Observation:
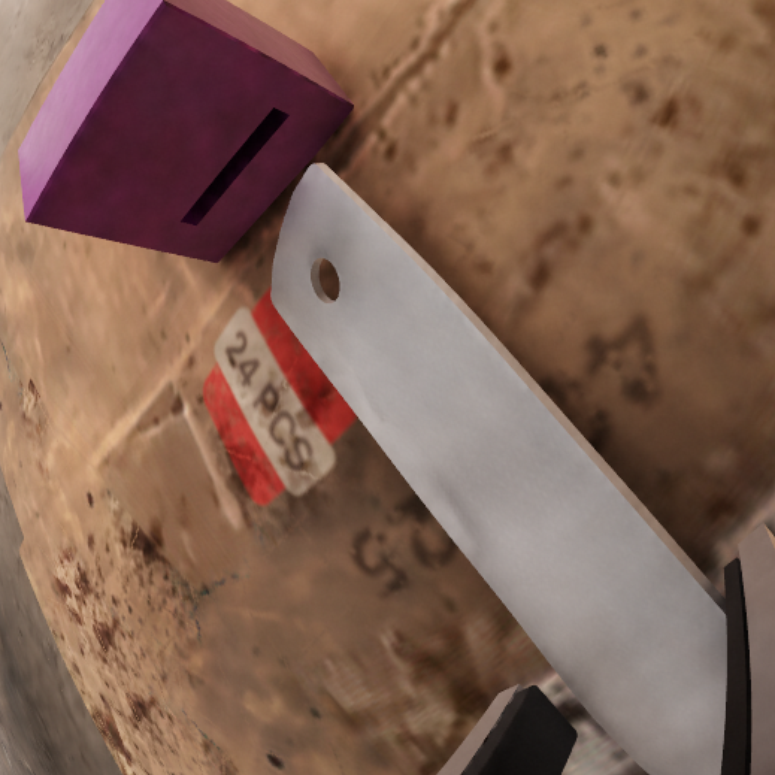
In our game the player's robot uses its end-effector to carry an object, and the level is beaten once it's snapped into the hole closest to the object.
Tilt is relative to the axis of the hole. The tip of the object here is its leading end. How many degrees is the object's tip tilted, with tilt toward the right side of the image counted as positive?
-9°

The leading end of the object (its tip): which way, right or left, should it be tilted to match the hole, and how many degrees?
Right, 9°

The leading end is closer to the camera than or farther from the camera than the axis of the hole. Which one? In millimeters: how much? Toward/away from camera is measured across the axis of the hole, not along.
closer, 7 mm

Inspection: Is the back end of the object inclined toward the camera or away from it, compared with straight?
The back end is inclined 4° toward the camera.

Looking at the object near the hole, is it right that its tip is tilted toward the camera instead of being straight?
No

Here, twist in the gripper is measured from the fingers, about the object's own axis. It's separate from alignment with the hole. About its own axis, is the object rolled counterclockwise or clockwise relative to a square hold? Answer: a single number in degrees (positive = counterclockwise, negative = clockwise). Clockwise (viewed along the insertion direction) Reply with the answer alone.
22

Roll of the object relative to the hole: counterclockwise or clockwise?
counterclockwise
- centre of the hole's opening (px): (232,170)
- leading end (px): (285,224)
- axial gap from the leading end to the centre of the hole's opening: 25 mm
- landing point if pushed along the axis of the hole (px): (240,139)
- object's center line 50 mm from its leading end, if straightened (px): (416,470)
